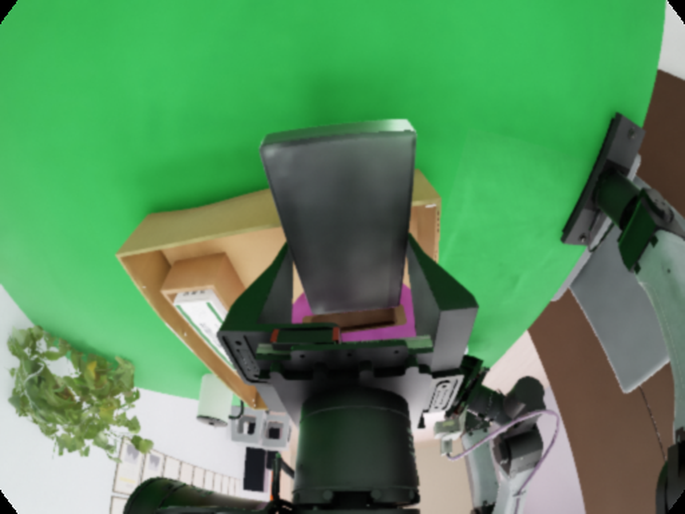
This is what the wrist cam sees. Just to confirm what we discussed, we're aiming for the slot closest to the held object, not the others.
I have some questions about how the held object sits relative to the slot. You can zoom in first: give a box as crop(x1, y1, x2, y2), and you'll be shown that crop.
crop(200, 70, 510, 380)
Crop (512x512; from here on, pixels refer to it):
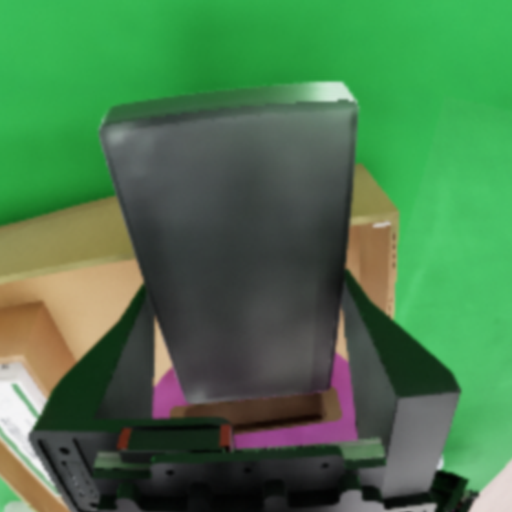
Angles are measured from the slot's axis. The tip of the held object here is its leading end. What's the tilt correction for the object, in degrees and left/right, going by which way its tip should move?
2° right
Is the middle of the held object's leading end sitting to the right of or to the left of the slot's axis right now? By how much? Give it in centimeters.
0.49 cm right
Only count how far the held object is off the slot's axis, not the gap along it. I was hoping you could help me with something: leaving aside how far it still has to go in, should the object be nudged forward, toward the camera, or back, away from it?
forward
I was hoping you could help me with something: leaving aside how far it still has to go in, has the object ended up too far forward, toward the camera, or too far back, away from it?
back
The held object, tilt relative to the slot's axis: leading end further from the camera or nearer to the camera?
further
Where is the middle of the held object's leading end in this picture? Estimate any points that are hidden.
(257, 386)
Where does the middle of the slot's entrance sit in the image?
(253, 414)
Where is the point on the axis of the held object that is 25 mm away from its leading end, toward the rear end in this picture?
(254, 360)
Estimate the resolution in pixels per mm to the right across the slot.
1.8
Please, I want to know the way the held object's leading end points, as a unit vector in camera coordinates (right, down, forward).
[0.09, 0.65, 0.75]
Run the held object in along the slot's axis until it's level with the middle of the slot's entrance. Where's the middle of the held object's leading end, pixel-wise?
(260, 405)
